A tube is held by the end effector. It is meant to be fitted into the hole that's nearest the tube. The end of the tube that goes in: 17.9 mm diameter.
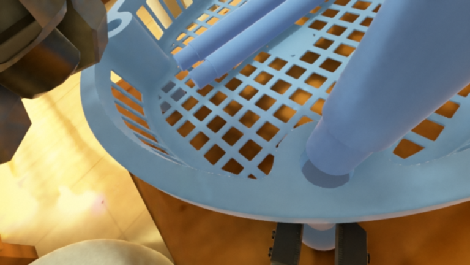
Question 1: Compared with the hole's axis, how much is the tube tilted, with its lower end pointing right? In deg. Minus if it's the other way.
-18.0
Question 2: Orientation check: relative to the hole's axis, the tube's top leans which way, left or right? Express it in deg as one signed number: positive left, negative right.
-18.0
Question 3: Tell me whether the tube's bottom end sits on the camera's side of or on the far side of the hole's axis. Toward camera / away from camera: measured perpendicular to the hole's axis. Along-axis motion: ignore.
far side
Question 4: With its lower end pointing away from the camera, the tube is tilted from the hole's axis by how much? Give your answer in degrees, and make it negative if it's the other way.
-7.7
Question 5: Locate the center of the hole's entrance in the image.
(326, 163)
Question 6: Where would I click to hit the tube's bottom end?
(329, 153)
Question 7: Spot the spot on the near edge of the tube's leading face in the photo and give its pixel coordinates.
(327, 175)
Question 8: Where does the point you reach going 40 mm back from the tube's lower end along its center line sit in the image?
(406, 64)
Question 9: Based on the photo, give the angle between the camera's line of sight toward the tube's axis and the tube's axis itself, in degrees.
38.2°
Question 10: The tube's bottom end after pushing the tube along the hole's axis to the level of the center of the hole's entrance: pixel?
(329, 157)
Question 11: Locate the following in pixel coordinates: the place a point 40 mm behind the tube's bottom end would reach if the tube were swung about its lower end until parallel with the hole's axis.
(341, 72)
